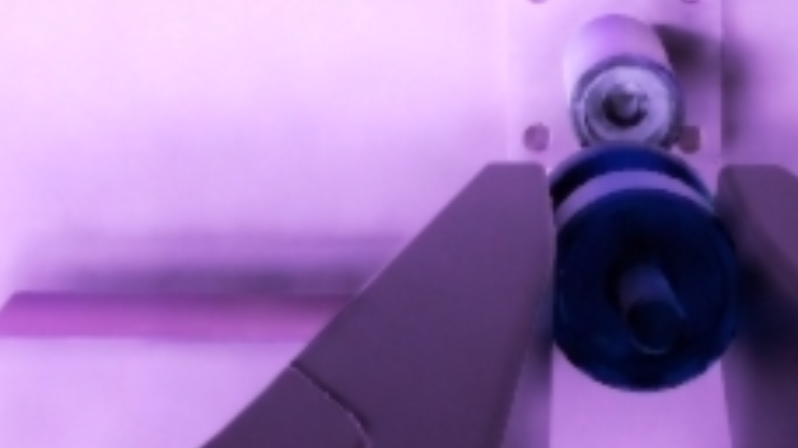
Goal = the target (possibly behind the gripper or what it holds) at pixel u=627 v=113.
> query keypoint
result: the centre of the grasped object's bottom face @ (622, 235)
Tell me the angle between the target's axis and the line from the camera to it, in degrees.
16 degrees
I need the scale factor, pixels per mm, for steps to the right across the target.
14.0
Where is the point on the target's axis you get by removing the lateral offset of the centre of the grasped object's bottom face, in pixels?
(630, 122)
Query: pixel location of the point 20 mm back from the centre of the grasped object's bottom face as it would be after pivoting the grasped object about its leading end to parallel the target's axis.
(645, 352)
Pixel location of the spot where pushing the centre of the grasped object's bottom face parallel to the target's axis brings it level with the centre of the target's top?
(620, 223)
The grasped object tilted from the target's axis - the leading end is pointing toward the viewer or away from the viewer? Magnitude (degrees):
Away, 6 degrees
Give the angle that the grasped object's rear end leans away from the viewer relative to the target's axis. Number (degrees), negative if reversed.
-6
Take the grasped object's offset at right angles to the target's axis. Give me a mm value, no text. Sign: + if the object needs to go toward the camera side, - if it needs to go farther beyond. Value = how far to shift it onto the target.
7.9
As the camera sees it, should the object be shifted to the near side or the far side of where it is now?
the near side
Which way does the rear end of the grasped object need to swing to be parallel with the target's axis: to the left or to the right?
Left
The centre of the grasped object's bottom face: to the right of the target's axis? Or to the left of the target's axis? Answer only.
Left
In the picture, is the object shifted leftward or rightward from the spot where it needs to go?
It's shifted leftward.
